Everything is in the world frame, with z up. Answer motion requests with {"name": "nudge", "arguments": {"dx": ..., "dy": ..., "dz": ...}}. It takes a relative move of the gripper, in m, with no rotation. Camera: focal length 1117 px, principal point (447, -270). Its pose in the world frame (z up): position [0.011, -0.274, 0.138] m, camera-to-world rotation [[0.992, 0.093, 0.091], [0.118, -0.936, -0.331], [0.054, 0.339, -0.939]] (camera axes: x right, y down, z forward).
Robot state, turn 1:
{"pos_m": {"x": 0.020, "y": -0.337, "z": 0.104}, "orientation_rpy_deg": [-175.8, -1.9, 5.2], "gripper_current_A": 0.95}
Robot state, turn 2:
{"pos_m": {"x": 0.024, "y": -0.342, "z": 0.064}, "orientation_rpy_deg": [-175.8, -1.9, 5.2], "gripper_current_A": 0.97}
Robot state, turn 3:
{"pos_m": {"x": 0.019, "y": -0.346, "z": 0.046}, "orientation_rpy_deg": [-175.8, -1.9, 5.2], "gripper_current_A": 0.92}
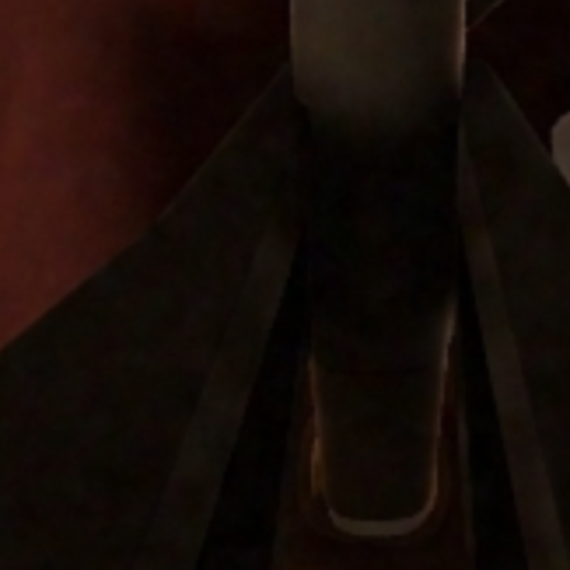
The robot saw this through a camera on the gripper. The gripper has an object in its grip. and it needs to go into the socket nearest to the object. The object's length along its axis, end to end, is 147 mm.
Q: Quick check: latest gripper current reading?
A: 0.92 A

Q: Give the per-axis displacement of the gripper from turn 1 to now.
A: {"x": -0.001, "y": -0.009, "z": -0.058}

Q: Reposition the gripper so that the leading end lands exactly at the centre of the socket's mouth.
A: {"name": "nudge", "arguments": {"dx": 0.000, "dy": -0.003, "dz": -0.005}}
